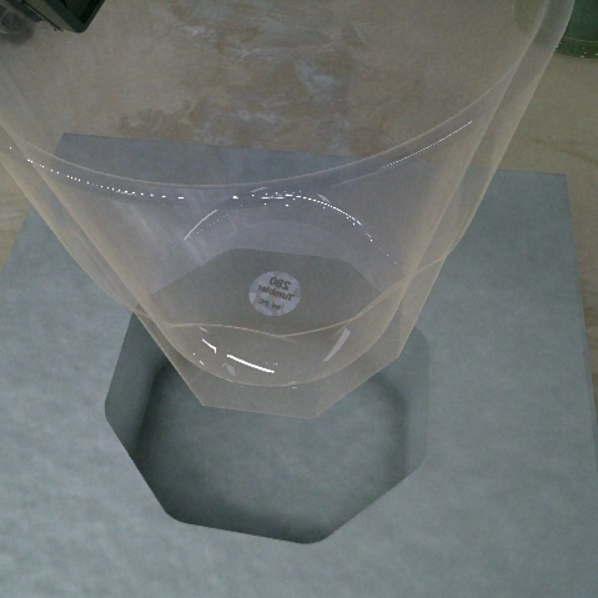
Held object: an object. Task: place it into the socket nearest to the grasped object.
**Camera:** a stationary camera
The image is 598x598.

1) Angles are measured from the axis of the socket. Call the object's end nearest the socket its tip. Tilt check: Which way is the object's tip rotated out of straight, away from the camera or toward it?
The tip is rotated 3° away from the camera.
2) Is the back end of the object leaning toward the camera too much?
Yes
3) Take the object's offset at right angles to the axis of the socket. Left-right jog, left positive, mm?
2.0 mm
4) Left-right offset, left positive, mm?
-2.0 mm
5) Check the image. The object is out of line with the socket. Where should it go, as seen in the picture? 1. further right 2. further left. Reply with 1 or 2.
2
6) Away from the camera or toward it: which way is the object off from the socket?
away
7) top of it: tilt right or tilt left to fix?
right
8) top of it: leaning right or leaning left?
left
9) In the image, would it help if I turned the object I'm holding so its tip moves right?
No
